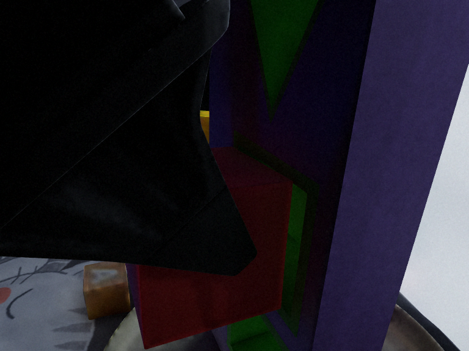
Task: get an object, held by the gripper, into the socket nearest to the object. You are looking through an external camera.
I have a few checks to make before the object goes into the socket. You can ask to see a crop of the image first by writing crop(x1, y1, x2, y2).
crop(80, 71, 360, 351)
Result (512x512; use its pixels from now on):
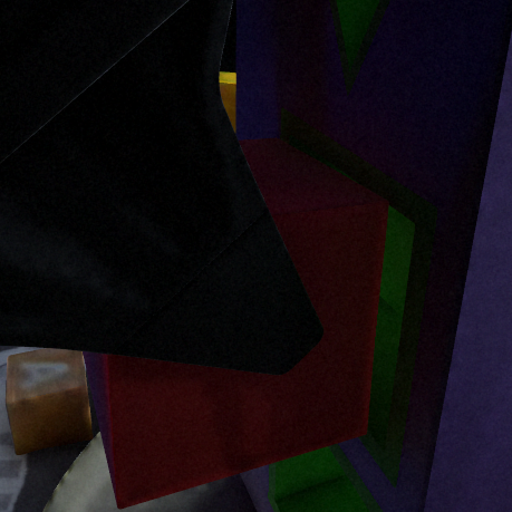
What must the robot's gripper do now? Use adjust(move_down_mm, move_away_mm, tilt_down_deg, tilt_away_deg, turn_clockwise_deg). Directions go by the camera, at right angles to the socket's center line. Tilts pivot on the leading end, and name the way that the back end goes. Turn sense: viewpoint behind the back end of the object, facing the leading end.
adjust(2.5, -3.6, 2, 1, 5)
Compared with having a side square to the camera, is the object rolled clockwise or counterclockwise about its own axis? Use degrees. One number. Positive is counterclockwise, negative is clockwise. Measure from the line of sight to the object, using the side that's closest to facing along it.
-29
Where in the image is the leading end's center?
x=319, y=271
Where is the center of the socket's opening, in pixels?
x=333, y=280
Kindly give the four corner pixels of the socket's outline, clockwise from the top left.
x=289, y=133, x=415, y=223, x=384, y=451, x=282, y=314
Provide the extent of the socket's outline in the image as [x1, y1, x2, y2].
[282, 133, 415, 451]
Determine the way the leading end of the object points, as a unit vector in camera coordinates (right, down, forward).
[0.91, -0.10, 0.40]
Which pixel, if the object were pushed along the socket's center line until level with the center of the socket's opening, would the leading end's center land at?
x=323, y=270
